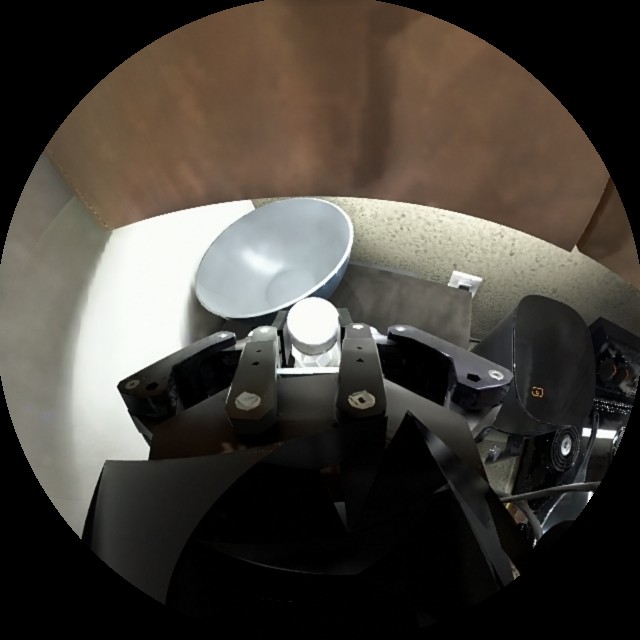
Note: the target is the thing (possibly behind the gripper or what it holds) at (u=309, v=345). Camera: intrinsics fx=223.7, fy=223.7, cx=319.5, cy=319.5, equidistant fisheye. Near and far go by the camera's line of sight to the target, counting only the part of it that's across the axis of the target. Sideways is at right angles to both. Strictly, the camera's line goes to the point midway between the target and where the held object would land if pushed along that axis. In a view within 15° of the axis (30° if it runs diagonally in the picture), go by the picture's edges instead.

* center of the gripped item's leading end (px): [314, 332]
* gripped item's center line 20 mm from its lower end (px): [312, 322]
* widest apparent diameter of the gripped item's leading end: 48 px
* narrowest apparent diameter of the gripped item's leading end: 45 px
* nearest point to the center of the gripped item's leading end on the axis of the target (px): [305, 340]
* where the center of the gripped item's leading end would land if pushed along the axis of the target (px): [316, 338]
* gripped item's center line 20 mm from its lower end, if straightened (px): [305, 317]
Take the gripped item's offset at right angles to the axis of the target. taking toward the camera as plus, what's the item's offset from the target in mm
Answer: -1.7 mm
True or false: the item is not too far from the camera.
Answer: False
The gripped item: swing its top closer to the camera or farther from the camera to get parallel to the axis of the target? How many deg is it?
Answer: farther, 14 degrees
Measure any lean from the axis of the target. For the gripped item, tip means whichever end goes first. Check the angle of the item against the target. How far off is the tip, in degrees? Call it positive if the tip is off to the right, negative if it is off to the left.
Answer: -6°
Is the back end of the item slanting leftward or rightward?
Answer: It slants rightward.
